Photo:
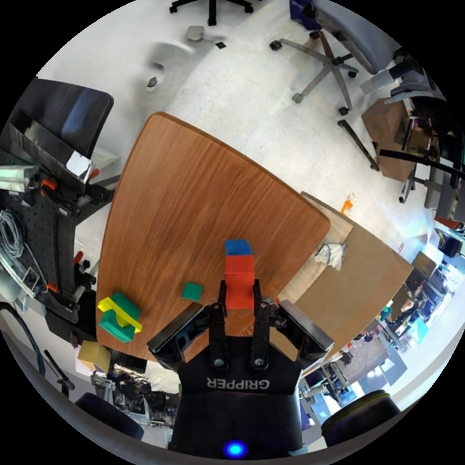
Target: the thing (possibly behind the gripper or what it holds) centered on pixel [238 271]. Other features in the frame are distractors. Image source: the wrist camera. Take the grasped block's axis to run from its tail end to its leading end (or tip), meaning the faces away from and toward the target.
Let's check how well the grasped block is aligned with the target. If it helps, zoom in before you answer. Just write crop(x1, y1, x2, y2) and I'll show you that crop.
crop(190, 210, 290, 310)
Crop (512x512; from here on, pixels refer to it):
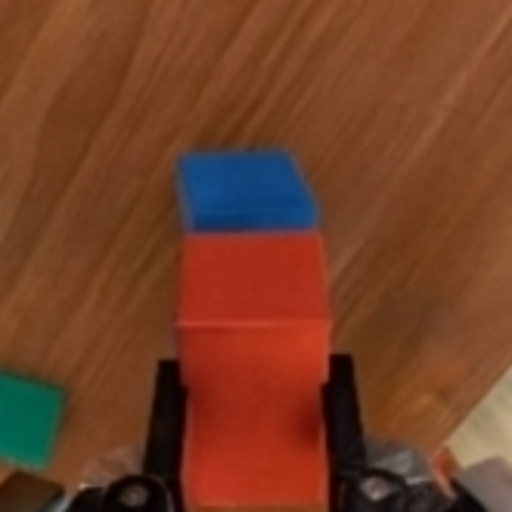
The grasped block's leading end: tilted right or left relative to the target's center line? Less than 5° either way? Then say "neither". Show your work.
Leading end at (255, 330)
20 mm back along its center line: (255, 394)
If it were straight, that would be at (275, 387)
The difference has a component of 20.4 px left
At about 4.62 px/mm, that's 20.4 / 4.62 = 4.4 mm
Its tail end leans asin(4.4 / 20) = 13° that way, so its leading end points right
So: Right
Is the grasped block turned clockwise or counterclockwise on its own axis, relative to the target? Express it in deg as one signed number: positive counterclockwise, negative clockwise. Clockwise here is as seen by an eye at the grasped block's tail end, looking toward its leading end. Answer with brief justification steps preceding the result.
Across its leading end, its midline runs from (192, 331) to (318, 329)
Matched to the target, that would run from (192, 327) to (318, 333)
So it's rolled about 6° counterclockwise
So: 6
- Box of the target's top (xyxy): [187, 207, 320, 411]
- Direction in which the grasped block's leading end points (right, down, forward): [0.03, -0.50, 0.86]
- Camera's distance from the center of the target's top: 21.6 cm
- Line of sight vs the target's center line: 40°
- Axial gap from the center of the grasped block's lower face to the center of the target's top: 7.4 mm
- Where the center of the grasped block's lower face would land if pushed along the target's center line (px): (249, 311)
